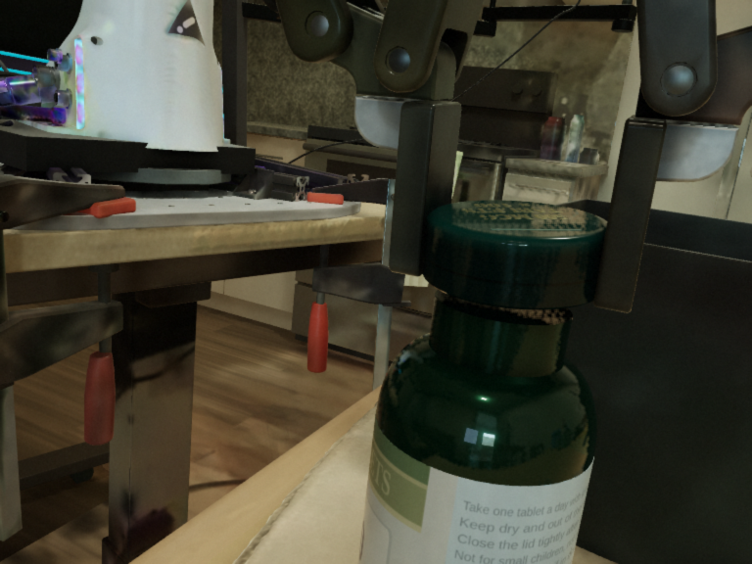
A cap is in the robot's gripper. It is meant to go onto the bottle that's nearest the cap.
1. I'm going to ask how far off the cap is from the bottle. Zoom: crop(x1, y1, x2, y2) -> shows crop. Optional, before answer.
crop(370, 140, 620, 390)
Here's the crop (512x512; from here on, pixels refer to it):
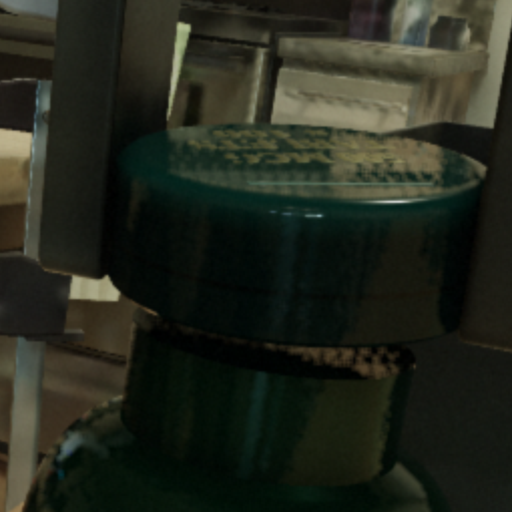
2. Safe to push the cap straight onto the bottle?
No. Tilt the cap's rear end 4 degrees right and 5 degrees away from the camera, pivoting on its leading end. Move the cap 1.0 mm left and 1.3 mm towards the camera. Then slide it straight on.
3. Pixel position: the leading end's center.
(290, 284)
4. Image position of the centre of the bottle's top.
(272, 334)
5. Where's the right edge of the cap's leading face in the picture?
(482, 303)
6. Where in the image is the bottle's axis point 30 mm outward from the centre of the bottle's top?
(318, 56)
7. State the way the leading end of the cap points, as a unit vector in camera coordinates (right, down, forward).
[-0.02, 0.95, 0.32]
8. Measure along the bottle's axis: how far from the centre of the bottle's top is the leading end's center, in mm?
5.5 mm
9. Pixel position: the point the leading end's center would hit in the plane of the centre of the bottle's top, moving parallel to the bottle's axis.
(282, 332)
